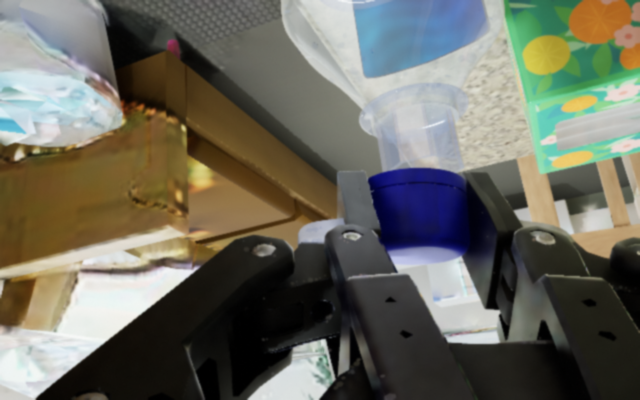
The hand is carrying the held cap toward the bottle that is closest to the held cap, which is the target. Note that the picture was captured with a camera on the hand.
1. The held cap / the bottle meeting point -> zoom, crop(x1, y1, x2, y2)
crop(300, 110, 500, 310)
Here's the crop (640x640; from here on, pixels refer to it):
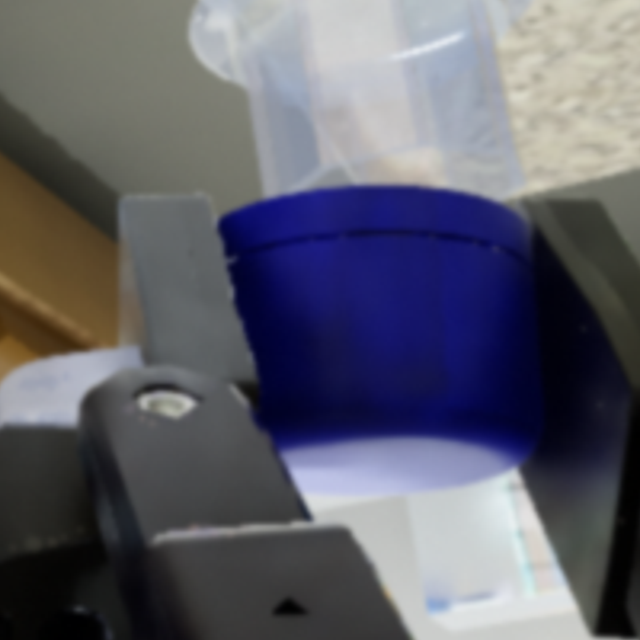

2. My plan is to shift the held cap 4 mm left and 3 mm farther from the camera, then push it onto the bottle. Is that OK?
No. That move goes the wrong way. Tilt the held cap's rear end 7 degrees right, pivoting on its leading end. Move the held cap 4 mm right and 3 mm farther from the camera. Then guide it straight on.
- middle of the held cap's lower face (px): [361, 241]
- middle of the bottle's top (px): [396, 196]
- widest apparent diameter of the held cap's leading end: 335 px
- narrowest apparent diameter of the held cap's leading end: 106 px
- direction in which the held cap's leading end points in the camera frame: [0.01, -0.95, 0.30]
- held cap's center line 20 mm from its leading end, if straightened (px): [399, 459]
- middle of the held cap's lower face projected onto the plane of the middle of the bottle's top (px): [352, 194]
